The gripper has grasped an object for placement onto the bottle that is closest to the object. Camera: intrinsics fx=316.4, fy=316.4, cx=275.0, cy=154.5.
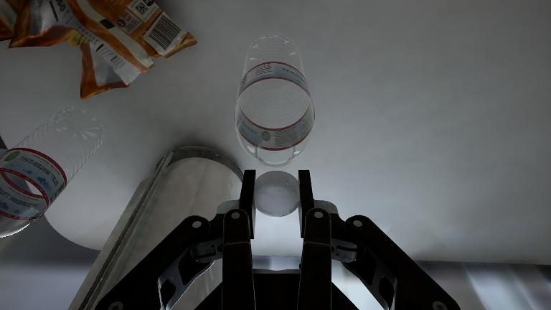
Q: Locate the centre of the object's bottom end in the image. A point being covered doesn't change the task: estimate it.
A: (276, 188)

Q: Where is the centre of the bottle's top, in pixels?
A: (274, 160)

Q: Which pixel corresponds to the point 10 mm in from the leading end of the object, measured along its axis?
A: (276, 199)

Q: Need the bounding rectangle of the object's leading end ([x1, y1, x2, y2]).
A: [253, 170, 299, 205]

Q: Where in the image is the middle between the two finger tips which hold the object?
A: (276, 181)

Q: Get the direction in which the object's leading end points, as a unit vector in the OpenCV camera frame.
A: [0.01, -0.57, 0.82]

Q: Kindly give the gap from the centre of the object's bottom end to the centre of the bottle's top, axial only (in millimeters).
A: 20.2 mm

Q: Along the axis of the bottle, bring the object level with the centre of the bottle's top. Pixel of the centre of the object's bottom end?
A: (276, 168)

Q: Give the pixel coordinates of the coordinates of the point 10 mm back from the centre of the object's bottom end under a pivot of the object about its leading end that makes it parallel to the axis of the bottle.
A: (276, 199)

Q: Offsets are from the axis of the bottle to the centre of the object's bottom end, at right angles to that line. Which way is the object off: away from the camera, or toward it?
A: away

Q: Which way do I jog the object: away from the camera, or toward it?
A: toward

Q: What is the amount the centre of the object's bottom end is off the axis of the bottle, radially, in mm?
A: 7.0 mm
